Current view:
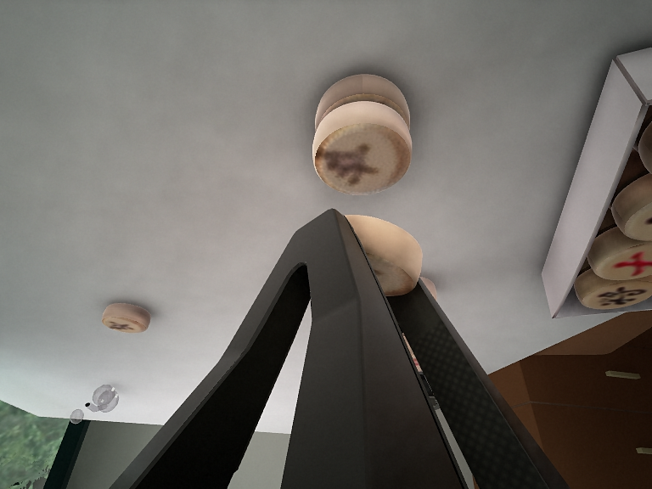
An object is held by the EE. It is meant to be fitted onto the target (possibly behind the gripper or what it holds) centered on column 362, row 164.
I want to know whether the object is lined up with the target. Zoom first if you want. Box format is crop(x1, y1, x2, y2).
crop(210, 60, 490, 340)
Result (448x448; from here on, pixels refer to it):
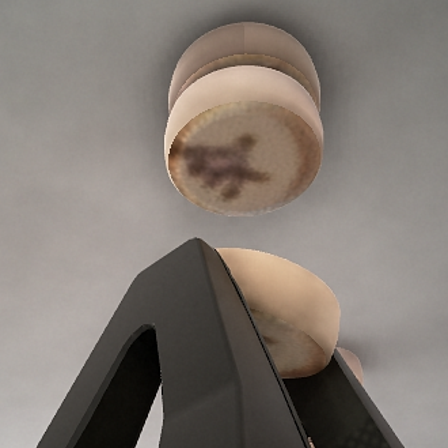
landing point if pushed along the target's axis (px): x=253, y=202
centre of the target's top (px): x=243, y=167
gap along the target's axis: 18.9 mm
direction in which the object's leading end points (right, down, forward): [0.30, -0.86, 0.42]
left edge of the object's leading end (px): x=180, y=273

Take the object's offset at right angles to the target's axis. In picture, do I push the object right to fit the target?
No

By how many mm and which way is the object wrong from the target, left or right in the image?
1.4 mm right
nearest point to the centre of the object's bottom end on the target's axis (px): x=247, y=257
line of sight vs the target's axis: 43°

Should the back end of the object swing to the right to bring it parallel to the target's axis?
yes
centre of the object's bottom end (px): x=258, y=290

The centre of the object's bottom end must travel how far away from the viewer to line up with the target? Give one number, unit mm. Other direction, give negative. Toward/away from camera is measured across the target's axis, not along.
-8.5

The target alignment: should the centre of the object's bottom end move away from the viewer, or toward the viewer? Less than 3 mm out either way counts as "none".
toward
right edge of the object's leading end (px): x=341, y=307

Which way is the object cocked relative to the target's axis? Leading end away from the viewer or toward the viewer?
toward

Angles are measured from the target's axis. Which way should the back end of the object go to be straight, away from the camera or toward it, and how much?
Toward the camera, 7 degrees.
